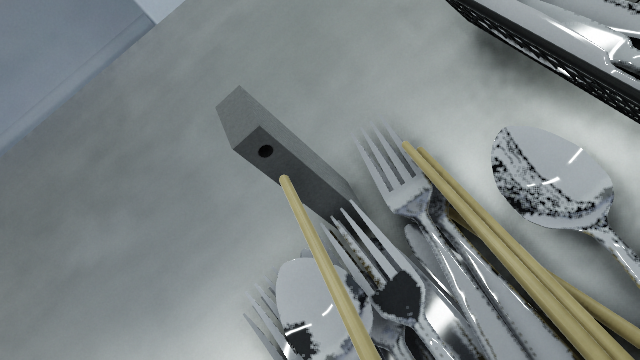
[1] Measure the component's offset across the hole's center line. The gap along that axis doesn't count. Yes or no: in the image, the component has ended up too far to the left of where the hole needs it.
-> No
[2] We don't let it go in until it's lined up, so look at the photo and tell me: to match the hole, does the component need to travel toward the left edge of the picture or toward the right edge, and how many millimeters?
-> Toward the left edge, 2 mm
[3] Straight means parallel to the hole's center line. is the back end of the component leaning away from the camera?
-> yes
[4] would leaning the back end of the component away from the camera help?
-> no
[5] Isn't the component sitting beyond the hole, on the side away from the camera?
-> Yes
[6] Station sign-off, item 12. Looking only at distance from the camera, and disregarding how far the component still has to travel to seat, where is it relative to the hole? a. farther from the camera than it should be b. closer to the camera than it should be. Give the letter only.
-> a
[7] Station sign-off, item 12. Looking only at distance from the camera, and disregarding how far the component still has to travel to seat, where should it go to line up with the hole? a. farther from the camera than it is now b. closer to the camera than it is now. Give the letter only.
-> b
